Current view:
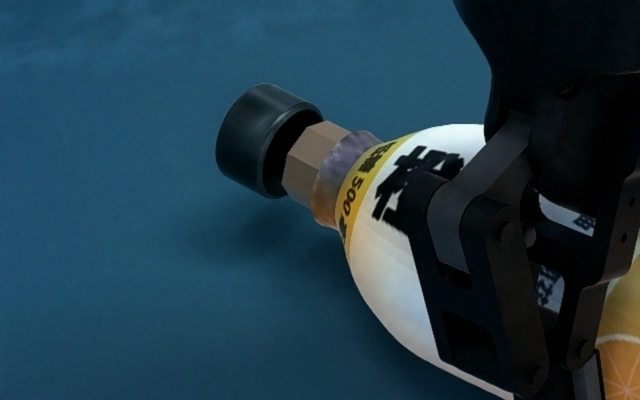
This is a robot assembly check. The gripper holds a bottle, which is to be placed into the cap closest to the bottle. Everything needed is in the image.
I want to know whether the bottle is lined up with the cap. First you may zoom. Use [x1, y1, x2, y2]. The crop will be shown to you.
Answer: [230, 60, 400, 230]
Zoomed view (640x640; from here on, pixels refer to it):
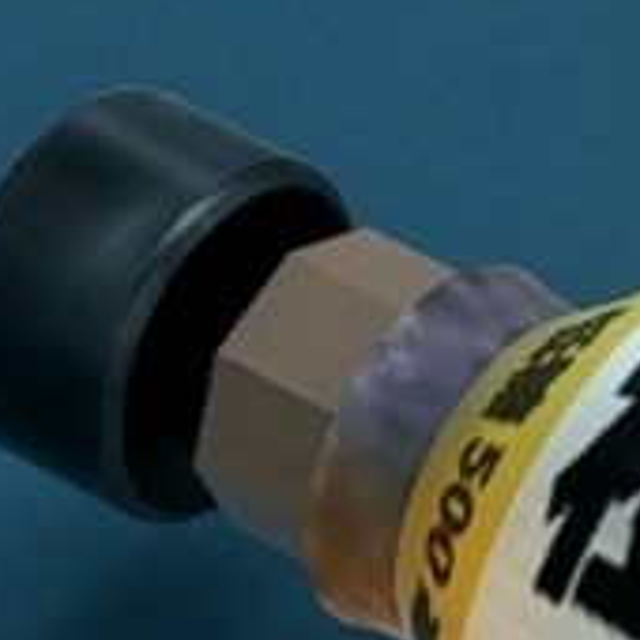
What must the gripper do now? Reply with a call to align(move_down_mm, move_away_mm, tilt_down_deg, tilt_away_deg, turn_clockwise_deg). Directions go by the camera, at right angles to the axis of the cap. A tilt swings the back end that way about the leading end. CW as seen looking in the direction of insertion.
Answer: align(0.4, -2.1, 0, 0, 0)
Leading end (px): (299, 376)
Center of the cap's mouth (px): (237, 349)
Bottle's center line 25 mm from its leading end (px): (559, 510)
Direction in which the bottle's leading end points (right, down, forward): [-0.76, -0.40, 0.50]
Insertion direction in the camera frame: [-0.77, -0.40, 0.50]
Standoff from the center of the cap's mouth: 4.7 mm
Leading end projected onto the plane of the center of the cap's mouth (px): (252, 352)
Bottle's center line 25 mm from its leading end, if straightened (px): (559, 510)
